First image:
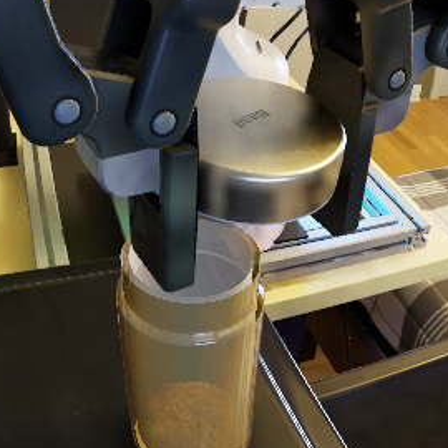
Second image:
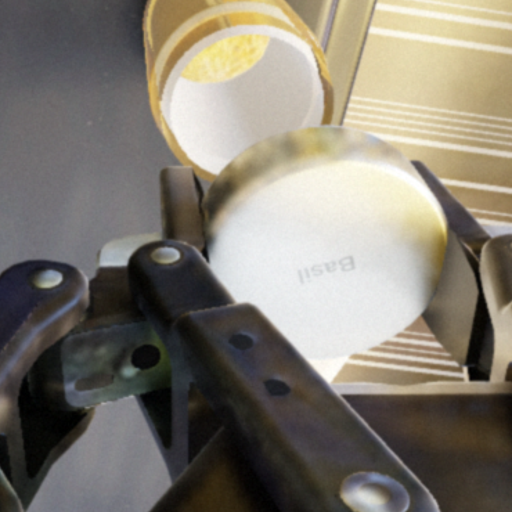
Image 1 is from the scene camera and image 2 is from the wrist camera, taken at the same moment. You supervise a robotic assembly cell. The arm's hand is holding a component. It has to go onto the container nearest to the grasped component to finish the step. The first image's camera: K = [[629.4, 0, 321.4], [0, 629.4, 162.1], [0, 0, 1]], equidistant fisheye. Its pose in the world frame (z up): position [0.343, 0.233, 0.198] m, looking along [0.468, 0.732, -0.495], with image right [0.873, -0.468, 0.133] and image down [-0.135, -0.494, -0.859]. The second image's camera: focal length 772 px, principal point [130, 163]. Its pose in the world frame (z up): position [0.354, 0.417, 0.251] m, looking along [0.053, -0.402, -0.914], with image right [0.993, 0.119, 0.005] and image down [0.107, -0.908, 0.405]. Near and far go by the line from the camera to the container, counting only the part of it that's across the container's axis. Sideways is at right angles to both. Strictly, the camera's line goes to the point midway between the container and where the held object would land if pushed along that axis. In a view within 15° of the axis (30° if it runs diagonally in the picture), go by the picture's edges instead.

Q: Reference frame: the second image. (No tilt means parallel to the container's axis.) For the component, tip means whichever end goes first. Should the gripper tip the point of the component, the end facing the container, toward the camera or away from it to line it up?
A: Away from it

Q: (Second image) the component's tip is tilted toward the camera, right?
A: yes

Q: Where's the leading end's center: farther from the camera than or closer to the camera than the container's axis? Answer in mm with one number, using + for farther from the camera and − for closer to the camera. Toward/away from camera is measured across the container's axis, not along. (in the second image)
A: 14.3

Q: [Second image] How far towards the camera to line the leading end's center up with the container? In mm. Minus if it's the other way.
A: 14.3

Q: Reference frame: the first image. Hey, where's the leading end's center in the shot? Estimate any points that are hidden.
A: [245, 166]

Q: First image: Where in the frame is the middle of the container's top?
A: [190, 285]

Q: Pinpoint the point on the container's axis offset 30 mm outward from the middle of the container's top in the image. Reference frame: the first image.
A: [192, 199]

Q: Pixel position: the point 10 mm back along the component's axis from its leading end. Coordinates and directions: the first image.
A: [250, 130]

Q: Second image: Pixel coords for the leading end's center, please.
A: [310, 228]

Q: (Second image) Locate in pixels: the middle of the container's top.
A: [240, 93]

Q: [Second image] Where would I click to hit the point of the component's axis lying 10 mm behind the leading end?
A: [322, 258]

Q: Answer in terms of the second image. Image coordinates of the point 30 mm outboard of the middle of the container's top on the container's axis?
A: [260, 140]

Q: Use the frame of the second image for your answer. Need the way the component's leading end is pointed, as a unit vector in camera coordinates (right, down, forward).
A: [-0.01, -0.48, 0.88]

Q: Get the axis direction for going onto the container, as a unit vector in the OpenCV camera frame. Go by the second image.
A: [-0.01, -0.41, 0.91]

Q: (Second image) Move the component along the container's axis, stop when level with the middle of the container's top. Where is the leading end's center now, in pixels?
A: [270, 140]

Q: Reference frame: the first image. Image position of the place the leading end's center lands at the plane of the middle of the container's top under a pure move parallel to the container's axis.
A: [235, 303]

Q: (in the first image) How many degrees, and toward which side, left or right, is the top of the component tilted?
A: 2 degrees, right

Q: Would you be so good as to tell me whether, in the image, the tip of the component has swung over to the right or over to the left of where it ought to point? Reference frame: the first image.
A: It has swung 2° over to the left.
